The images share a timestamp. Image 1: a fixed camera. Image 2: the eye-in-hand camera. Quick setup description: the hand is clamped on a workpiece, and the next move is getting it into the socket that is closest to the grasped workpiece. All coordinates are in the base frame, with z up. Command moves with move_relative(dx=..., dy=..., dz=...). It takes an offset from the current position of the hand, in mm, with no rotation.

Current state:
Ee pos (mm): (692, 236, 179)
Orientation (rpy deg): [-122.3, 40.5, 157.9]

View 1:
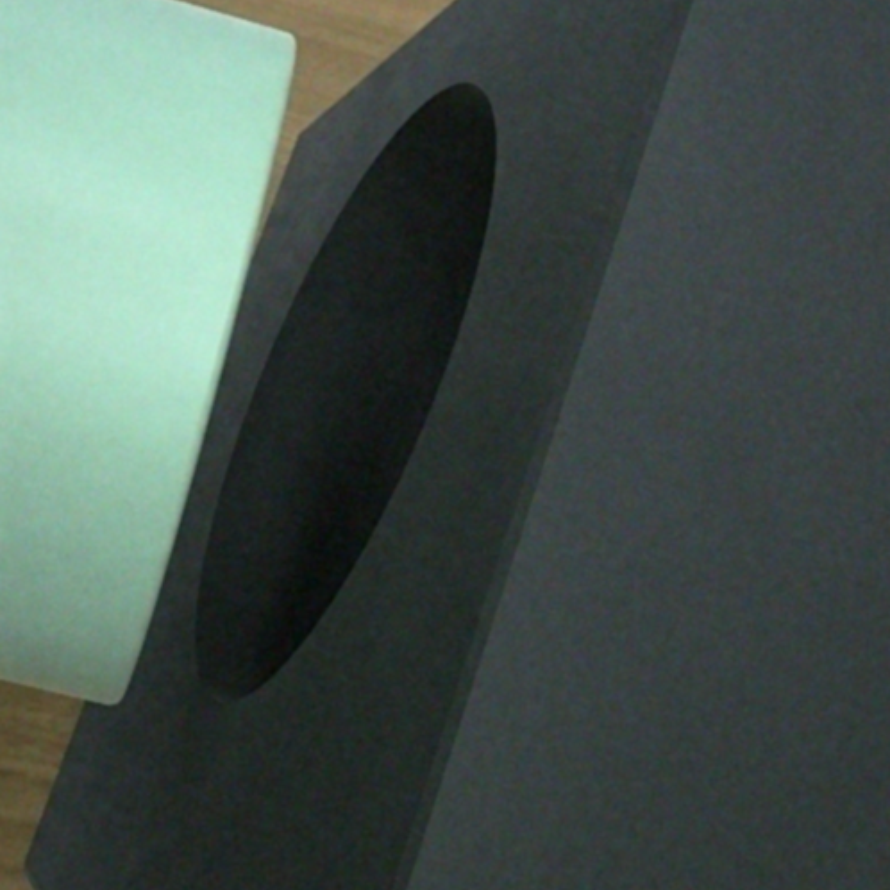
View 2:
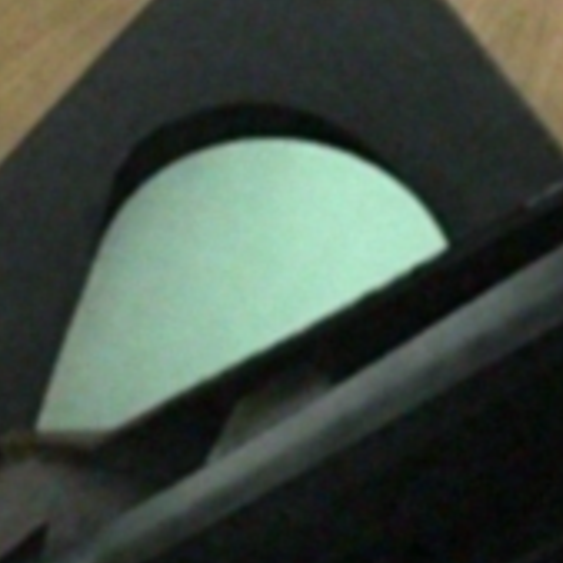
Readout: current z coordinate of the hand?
179 mm
